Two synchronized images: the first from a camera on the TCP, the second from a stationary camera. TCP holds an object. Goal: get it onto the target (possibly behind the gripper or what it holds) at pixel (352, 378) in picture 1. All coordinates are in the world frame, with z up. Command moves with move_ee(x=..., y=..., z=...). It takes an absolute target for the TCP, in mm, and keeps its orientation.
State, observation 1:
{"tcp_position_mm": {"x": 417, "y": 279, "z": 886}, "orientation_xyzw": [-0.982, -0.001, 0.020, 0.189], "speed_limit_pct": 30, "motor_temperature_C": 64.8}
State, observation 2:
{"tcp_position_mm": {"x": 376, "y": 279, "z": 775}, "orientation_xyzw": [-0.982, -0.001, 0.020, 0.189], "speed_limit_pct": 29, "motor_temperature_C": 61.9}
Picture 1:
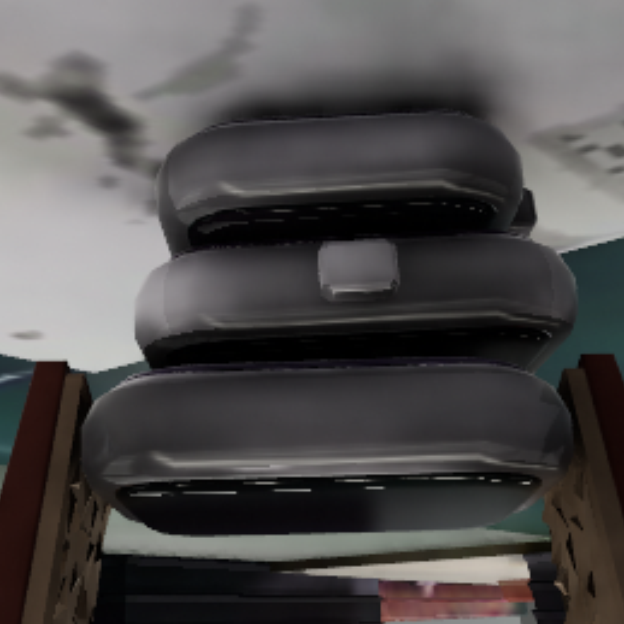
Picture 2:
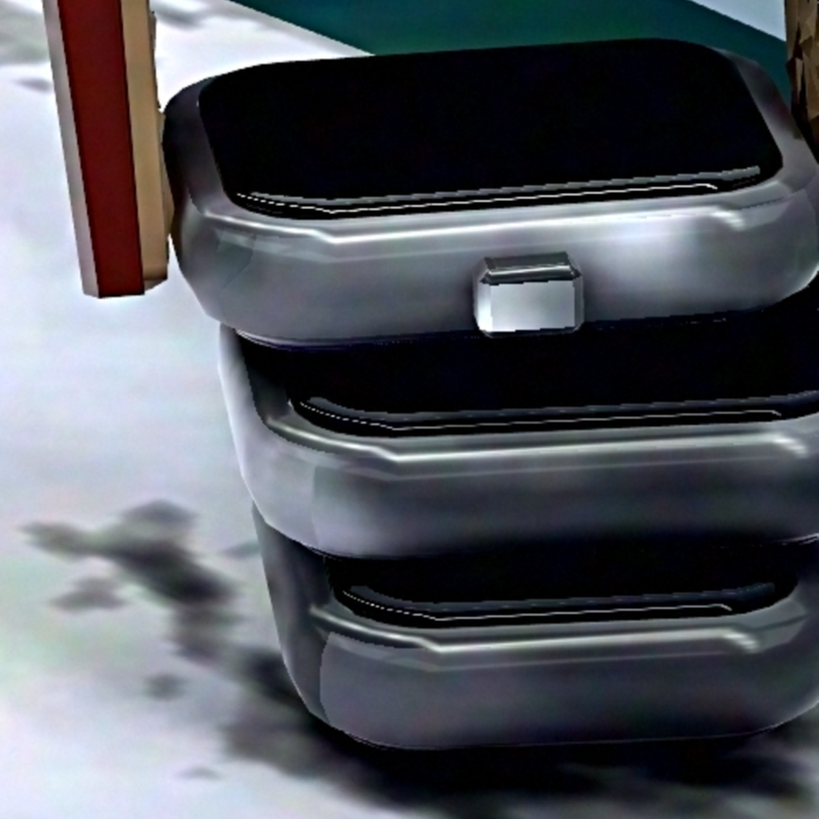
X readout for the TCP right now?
376
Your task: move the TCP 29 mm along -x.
move_ee(x=347, y=279, z=775)
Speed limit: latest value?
29%
